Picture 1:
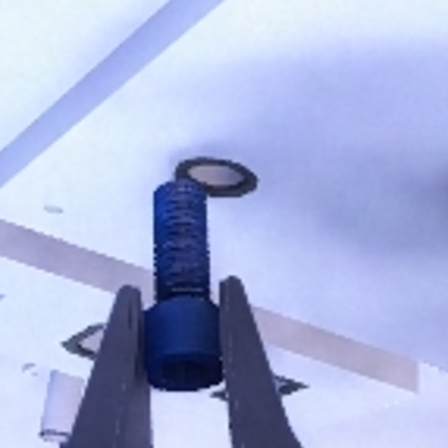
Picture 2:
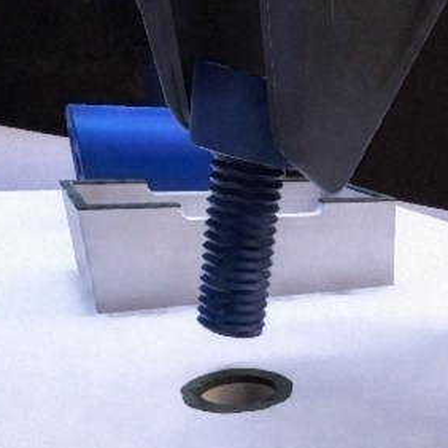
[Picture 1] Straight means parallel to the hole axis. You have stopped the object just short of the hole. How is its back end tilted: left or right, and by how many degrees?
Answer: Right, 9°
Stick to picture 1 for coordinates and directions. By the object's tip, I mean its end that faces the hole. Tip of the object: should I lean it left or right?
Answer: Right.
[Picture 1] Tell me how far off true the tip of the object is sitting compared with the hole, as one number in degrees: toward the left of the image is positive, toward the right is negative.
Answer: 9°
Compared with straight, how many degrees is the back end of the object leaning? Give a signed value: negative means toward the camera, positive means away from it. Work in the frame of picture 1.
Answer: -7°
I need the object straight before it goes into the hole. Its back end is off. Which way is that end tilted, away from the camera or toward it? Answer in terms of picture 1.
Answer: Toward the camera.
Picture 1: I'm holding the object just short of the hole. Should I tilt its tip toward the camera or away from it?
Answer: Toward the camera.
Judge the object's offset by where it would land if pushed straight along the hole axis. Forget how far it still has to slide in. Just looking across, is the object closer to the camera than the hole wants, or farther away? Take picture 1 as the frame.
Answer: closer
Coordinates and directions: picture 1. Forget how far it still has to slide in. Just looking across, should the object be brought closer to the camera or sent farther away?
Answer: farther away
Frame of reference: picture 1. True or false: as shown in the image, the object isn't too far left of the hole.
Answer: False
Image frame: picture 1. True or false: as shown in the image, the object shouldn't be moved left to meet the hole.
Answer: True
